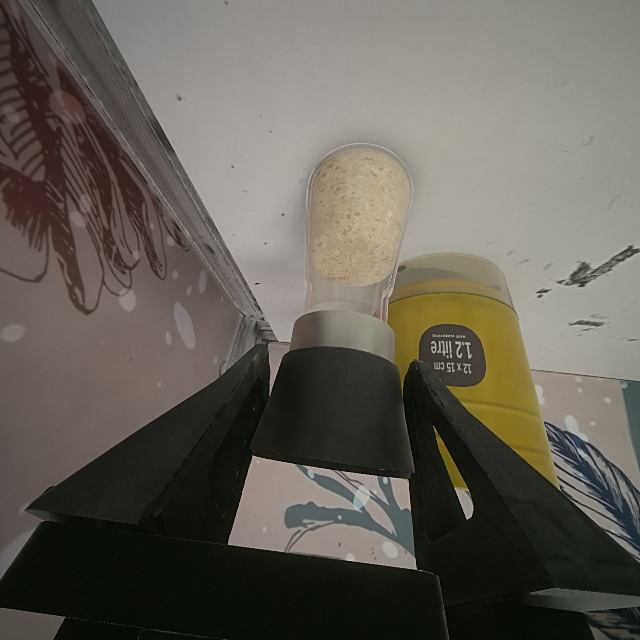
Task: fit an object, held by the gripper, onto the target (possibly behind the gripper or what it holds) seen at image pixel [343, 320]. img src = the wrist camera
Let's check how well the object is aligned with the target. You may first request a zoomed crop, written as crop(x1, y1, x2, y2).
crop(230, 240, 470, 480)
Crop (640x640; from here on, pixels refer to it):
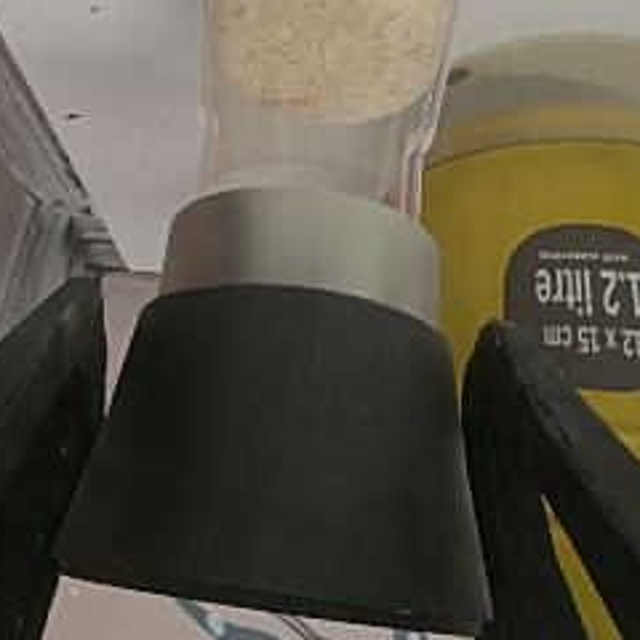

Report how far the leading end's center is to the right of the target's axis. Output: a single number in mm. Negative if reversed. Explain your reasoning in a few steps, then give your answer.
Leading end at [301, 248], target at [303, 214]
Gap along the axis ≈ 5.8 mm
Pushed straight on, it lands at [305, 218]
Its miss has a component of 2.4 px right
Scale that way ≈ 5.63 px/mm
Offset = 2.4 / 5.63 = 0.4 mm
So: 0.4

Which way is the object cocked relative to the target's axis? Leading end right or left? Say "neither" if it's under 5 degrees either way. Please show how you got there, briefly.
Leading end at [301, 248]
50 mm back along its center line: [269, 558]
If it were straight, that would be at [264, 557]
The difference has a component of 5.4 px right
At about 6.8 px/mm, that's 5.4 / 6.8 = 0.8 mm
Its rear end leans asin(0.8 / 50) = 1° that way, so its leading end points left
So: neither

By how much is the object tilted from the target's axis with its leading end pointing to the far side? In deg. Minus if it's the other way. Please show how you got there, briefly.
If it were straight, the object would be seen about 67° from end-on
It's seen about 67° from end-on
Its rear end leans 67 - 67 = 0°
So: 0

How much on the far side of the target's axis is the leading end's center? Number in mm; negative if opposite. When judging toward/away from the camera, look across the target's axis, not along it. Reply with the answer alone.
1.8

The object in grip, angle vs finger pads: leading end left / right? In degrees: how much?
1 degree right
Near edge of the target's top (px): [310, 157]
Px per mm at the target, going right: 5.7
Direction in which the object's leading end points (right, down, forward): [0.13, -0.90, 0.42]
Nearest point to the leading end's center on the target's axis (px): [299, 243]
